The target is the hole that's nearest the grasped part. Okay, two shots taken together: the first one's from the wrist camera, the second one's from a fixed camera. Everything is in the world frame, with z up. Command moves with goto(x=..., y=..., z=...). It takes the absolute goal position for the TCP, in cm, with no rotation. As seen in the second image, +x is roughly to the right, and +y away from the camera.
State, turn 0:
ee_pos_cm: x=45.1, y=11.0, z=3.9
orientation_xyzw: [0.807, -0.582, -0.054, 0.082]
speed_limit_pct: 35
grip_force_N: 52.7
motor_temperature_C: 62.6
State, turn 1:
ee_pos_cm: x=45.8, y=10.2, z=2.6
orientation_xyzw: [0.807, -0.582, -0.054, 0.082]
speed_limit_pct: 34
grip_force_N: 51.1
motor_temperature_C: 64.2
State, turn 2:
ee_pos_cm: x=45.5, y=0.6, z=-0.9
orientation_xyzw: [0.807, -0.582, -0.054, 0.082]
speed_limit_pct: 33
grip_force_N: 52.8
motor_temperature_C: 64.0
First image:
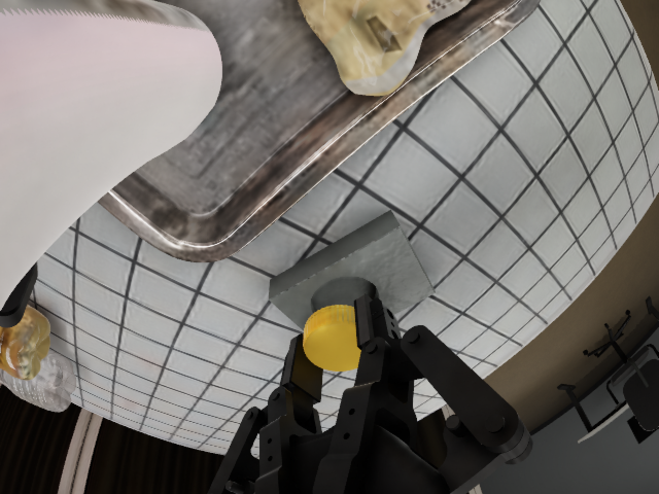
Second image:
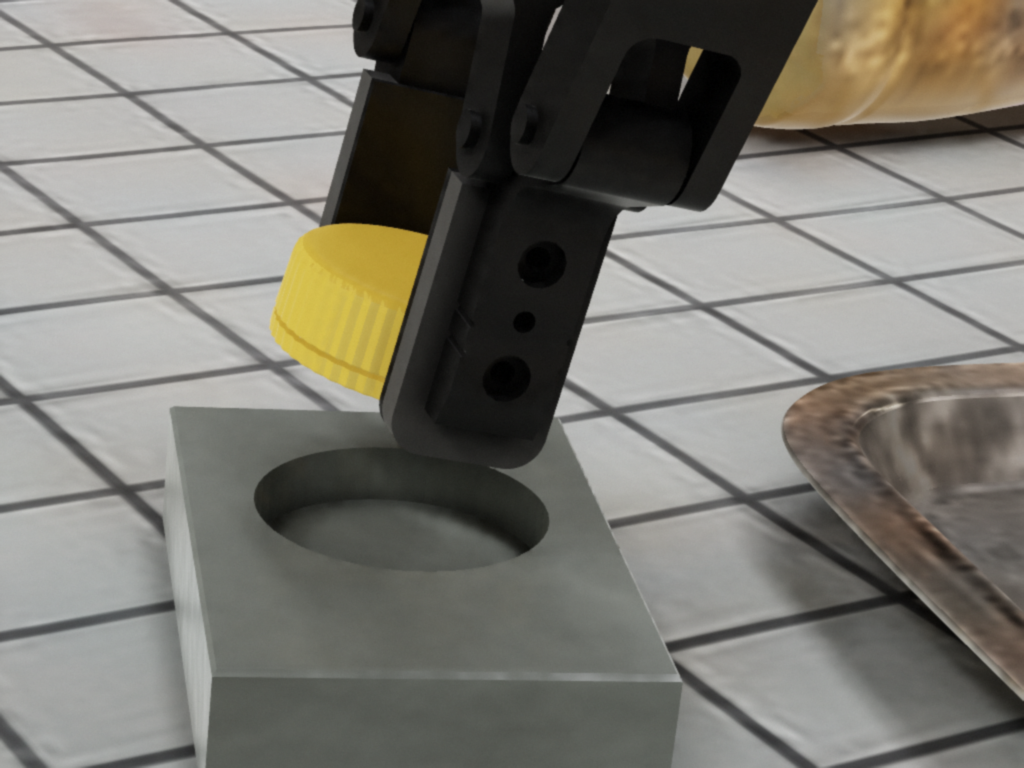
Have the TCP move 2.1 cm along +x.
goto(x=47.6, y=0.6, z=-0.9)

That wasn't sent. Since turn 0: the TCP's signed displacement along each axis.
x=0.4, y=-10.4, z=-4.8

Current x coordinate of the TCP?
45.5 cm

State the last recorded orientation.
[0.807, -0.582, -0.054, 0.082]

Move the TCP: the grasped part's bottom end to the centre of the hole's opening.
goto(x=45.7, y=-0.1, z=-2.8)
